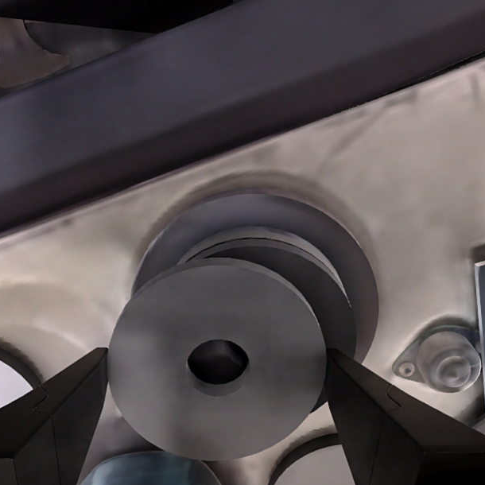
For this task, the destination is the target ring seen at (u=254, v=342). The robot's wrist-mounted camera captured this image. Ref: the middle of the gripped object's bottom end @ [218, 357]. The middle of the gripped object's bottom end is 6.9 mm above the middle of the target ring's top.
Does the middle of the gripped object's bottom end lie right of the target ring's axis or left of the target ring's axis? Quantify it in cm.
Left, 1.26 cm
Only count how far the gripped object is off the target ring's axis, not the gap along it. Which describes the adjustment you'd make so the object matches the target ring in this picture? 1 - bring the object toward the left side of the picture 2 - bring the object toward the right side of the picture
2
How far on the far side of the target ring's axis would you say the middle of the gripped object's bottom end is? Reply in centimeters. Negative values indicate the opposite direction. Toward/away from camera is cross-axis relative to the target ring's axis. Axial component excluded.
0.25
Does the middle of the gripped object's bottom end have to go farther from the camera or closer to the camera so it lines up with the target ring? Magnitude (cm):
Closer, 0.25 cm
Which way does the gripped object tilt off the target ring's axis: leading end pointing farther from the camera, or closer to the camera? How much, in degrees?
Farther, 1.5 degrees
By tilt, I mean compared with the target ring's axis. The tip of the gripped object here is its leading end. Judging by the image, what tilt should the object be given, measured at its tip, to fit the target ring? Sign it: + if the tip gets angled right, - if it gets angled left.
3.4°
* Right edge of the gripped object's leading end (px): [322, 358]
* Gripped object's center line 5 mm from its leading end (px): [218, 364]
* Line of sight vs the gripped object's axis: 29.1 degrees
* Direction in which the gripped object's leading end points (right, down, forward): [-0.08, -0.28, 0.96]
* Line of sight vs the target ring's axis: 29.0 degrees
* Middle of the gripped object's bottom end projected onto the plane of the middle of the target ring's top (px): [219, 347]
